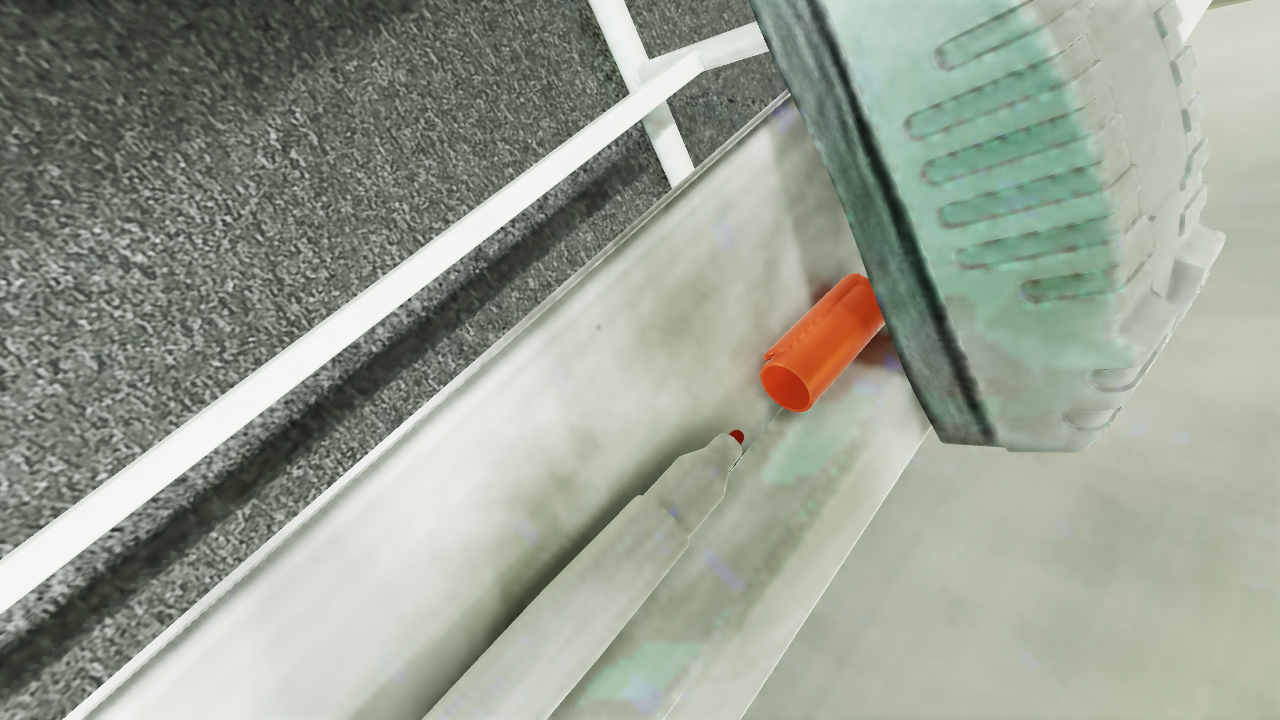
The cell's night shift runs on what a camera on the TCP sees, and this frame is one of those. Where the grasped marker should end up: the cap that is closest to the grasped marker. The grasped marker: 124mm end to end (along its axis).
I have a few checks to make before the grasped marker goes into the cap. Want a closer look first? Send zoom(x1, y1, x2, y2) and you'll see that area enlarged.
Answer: zoom(670, 310, 900, 540)
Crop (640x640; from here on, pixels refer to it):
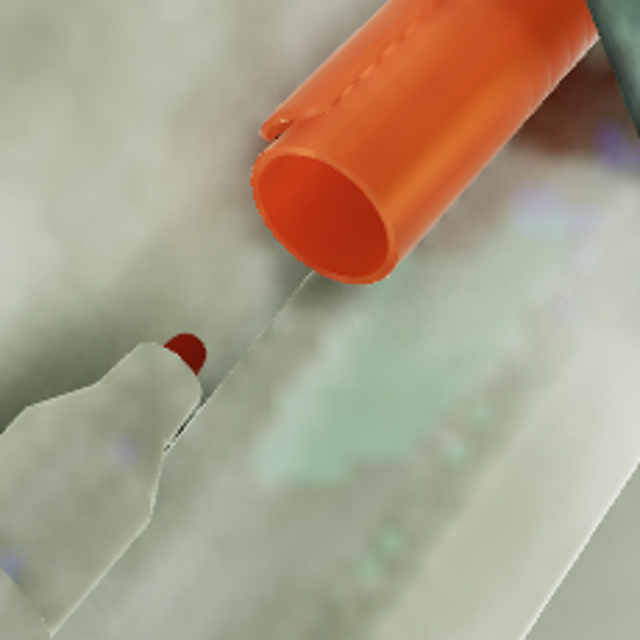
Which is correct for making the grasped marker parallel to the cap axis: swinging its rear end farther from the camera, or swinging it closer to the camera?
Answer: closer
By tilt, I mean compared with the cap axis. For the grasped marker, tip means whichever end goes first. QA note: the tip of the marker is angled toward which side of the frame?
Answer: Left
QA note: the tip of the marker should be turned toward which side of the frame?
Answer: Right
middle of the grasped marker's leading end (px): x=197, y=341
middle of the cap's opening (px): x=322, y=216
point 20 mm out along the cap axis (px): x=192, y=350
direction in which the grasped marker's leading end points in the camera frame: [0.66, -0.61, 0.44]
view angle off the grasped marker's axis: 62.0°
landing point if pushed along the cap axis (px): x=318, y=216
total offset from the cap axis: 0 mm
